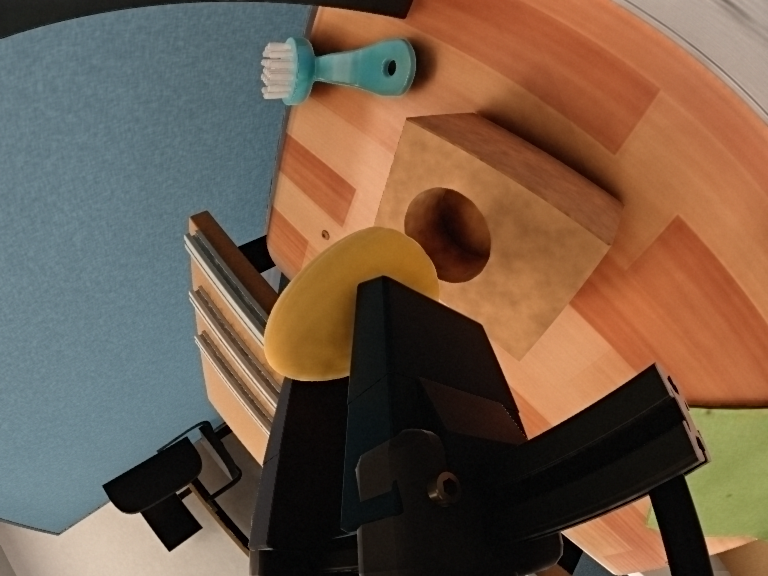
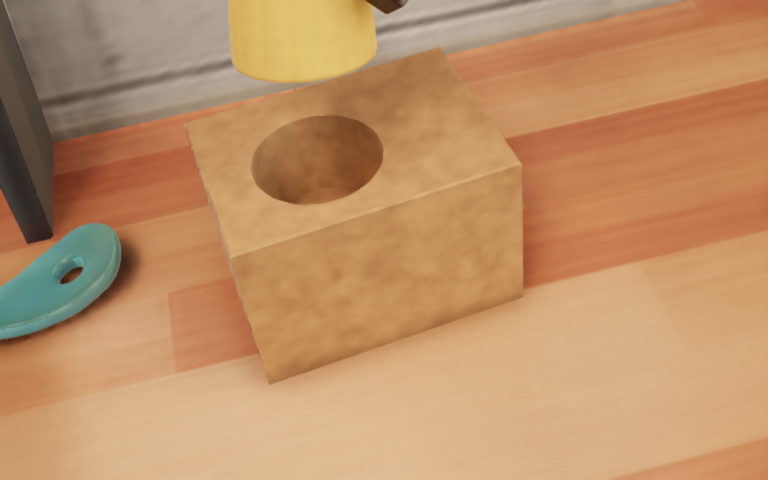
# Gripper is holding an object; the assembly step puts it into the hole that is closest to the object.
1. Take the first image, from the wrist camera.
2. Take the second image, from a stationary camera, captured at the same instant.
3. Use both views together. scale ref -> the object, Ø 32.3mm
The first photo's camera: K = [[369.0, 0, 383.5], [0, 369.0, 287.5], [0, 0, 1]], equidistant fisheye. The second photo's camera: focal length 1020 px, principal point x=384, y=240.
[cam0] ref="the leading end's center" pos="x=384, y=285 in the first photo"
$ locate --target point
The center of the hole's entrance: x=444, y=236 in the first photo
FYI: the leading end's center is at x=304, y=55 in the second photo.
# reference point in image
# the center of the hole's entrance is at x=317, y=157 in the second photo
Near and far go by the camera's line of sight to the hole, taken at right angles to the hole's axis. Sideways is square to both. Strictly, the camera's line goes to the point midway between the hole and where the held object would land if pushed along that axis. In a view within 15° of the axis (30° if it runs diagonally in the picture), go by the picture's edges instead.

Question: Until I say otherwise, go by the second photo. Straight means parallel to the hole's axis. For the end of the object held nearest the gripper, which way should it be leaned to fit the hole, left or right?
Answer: left
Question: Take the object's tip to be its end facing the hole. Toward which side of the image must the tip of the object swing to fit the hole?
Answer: Right
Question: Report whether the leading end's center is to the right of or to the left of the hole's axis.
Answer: right
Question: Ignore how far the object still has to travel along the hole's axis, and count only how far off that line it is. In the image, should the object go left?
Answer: Yes
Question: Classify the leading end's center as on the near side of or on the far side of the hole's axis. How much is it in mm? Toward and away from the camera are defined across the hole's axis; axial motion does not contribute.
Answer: near side, 2.6 mm
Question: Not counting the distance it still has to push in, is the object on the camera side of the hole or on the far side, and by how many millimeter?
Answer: On the camera side, 2.6 mm.
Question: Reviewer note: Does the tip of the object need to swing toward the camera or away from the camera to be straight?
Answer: The tip needs to swing 13° away from the camera.
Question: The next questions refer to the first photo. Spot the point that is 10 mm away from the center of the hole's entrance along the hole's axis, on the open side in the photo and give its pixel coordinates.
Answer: x=428, y=246
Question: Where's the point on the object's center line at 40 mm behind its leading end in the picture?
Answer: x=283, y=352
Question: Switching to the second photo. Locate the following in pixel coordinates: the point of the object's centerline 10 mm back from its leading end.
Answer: x=300, y=12
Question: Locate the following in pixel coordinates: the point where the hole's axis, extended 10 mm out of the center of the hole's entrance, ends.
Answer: x=310, y=126
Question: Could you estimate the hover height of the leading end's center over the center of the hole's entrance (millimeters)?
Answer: 32.3 mm
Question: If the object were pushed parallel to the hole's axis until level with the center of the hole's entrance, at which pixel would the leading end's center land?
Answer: x=325, y=163
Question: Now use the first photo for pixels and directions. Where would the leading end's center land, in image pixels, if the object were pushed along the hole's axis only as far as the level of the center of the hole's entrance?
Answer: x=445, y=245
